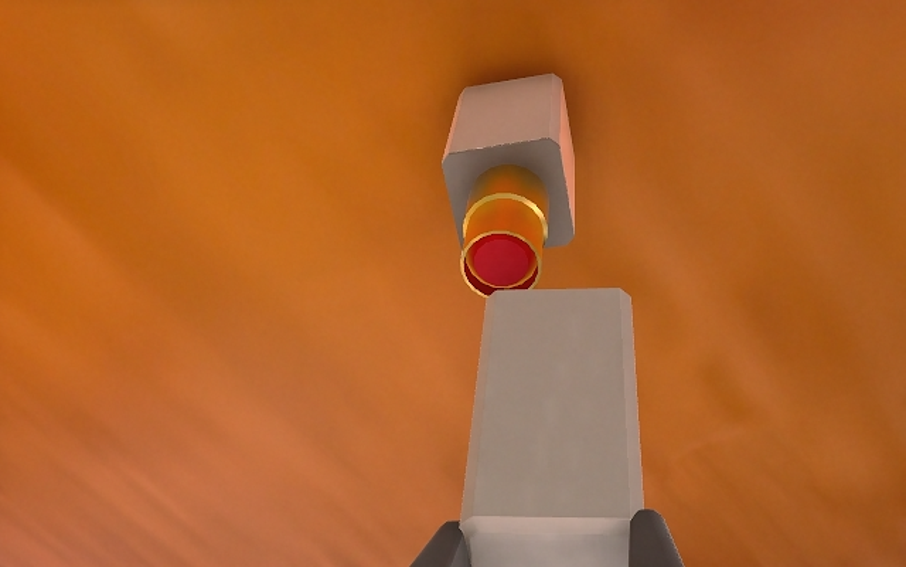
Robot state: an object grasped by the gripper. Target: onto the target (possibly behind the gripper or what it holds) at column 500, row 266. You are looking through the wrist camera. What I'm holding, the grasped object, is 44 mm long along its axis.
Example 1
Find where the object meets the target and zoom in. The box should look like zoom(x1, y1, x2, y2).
zoom(350, 117, 800, 567)
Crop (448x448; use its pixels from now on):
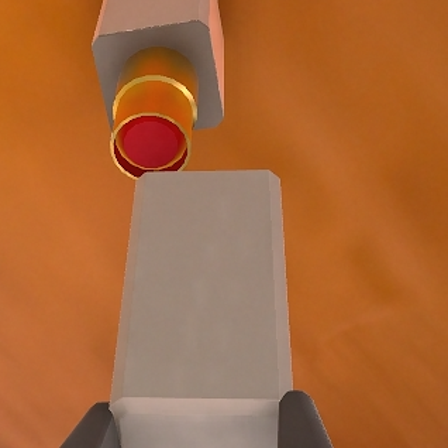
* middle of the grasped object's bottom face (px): (209, 225)
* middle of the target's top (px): (150, 148)
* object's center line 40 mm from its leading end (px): (203, 439)
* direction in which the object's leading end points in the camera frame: [0.10, -0.61, 0.79]
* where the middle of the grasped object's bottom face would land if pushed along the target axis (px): (210, 182)
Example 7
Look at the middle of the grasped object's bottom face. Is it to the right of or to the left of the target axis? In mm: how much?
right, 10 mm
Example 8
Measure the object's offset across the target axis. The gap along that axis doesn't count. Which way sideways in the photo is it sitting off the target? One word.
right
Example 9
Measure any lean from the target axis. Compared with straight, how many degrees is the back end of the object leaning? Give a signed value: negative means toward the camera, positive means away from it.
+6°
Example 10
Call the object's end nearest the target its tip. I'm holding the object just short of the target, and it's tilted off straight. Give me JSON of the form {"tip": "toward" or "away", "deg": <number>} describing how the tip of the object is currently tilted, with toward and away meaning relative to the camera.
{"tip": "toward", "deg": 6}
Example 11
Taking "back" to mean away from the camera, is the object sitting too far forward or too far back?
too far back
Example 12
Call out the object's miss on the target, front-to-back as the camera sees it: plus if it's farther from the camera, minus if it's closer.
+6 mm
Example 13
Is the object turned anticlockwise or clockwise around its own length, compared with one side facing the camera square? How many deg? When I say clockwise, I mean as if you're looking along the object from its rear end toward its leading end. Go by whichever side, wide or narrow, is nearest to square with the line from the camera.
anticlockwise, 3°
